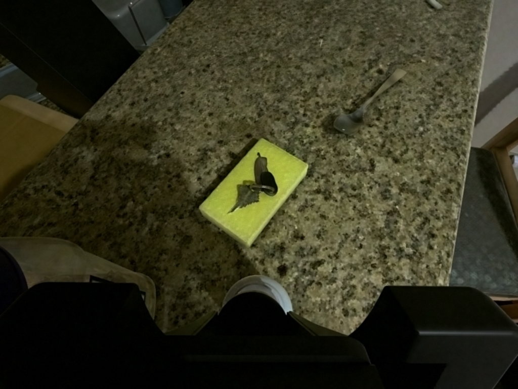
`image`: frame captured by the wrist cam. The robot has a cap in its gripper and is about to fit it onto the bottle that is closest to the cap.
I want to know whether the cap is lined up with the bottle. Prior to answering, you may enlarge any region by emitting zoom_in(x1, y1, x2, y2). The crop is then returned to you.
zoom_in(170, 199, 360, 389)
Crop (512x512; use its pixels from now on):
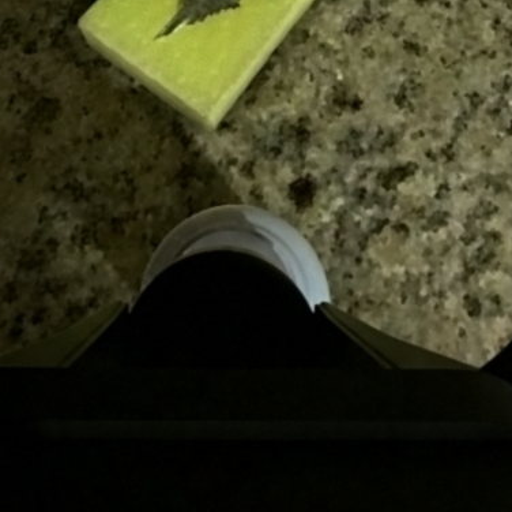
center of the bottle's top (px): (229, 296)
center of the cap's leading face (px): (221, 343)
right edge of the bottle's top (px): (298, 296)
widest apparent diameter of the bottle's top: 149 px
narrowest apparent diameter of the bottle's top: 136 px
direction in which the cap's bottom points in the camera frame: [-0.02, 0.24, 0.97]
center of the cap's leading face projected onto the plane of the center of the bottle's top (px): (223, 344)
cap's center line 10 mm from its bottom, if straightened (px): (218, 342)
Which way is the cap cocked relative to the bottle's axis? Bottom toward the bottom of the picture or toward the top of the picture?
up
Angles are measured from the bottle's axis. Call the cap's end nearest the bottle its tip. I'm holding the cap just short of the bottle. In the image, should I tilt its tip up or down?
Down
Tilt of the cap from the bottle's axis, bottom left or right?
left
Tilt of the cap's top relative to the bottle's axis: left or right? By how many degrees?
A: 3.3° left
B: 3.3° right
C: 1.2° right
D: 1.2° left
B
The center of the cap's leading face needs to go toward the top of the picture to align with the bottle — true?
yes
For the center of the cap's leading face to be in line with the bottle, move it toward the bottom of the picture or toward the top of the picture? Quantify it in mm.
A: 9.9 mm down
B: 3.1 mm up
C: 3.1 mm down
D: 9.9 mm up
D
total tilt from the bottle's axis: 13.1°
